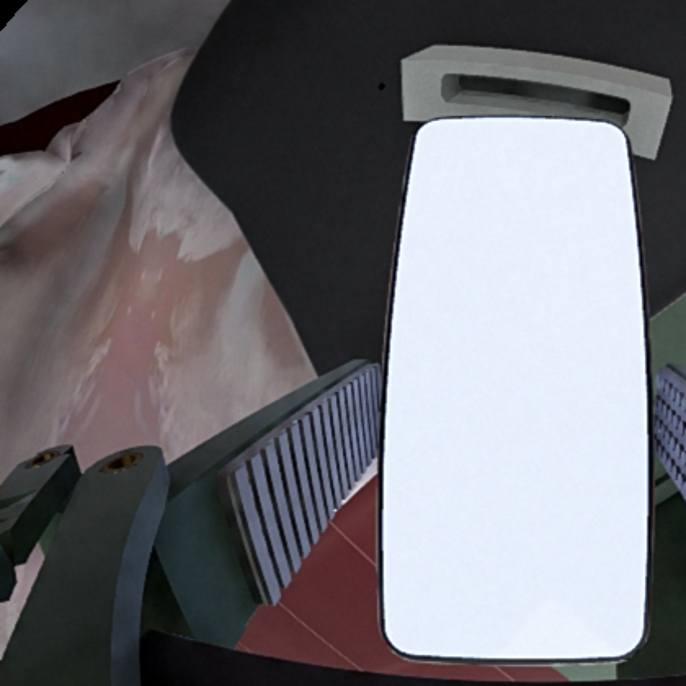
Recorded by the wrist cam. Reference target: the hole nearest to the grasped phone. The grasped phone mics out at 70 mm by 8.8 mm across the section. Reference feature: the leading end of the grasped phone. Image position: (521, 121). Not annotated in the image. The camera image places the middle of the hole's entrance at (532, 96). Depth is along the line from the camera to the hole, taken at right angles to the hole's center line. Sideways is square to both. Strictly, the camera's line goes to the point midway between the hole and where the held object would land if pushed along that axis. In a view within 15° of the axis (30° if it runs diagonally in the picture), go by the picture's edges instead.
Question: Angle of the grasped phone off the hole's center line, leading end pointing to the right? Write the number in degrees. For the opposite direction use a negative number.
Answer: -24.5
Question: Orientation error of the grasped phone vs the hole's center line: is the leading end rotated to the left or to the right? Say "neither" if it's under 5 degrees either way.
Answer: Left
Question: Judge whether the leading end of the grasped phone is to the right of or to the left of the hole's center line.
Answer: Right
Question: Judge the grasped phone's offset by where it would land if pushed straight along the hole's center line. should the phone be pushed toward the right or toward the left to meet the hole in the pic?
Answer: toward the left
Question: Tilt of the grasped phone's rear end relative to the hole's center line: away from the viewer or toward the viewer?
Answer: Away
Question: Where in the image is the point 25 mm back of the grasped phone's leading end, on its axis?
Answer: (520, 176)
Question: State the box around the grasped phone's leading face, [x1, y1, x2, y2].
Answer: [429, 112, 613, 132]
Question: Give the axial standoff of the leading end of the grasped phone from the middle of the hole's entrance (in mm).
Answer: 33.0
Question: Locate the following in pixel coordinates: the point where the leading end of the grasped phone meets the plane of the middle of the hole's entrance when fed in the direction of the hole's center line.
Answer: (540, 97)
